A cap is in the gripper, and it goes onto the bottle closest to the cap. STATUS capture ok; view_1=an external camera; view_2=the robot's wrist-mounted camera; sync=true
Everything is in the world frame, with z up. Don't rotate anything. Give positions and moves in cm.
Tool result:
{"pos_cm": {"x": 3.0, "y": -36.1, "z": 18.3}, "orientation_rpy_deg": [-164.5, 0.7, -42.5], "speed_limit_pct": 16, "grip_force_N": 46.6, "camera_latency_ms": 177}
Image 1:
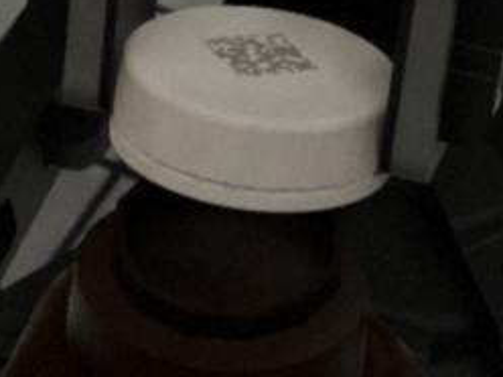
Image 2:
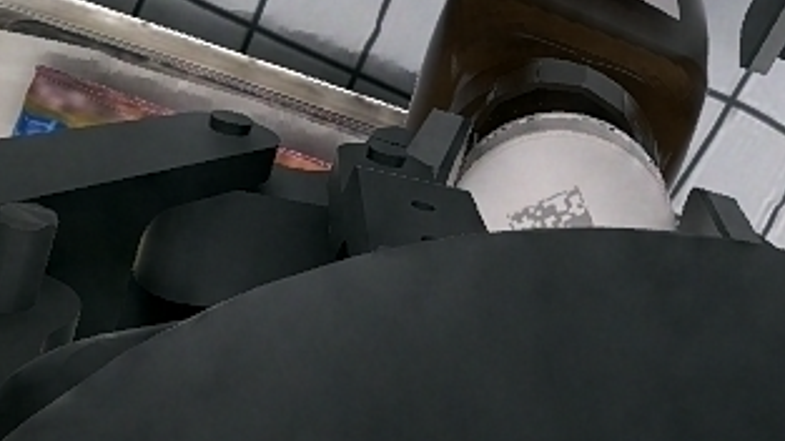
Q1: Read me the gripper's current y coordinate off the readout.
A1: -36.1

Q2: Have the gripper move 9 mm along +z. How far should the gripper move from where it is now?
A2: {"x": 0.0, "y": 0.0, "z": 0.9}

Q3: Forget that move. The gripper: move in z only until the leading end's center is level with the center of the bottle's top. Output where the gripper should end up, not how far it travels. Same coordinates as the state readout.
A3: {"x": 3.0, "y": -36.1, "z": 16.5}
